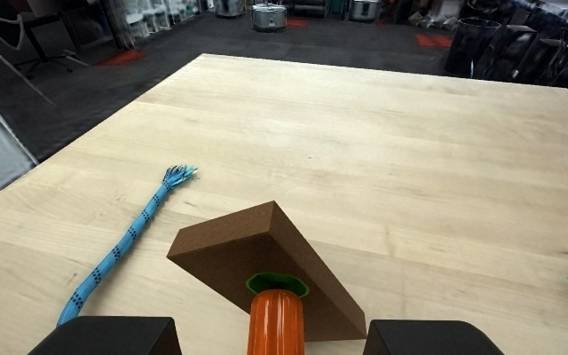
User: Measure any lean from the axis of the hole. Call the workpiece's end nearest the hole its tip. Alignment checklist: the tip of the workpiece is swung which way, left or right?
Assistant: left
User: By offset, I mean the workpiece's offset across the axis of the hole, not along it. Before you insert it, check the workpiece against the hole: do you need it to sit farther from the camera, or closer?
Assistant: Closer
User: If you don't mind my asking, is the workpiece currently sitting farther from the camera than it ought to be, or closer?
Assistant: farther
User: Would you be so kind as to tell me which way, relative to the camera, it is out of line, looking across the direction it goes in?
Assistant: Away from the camera
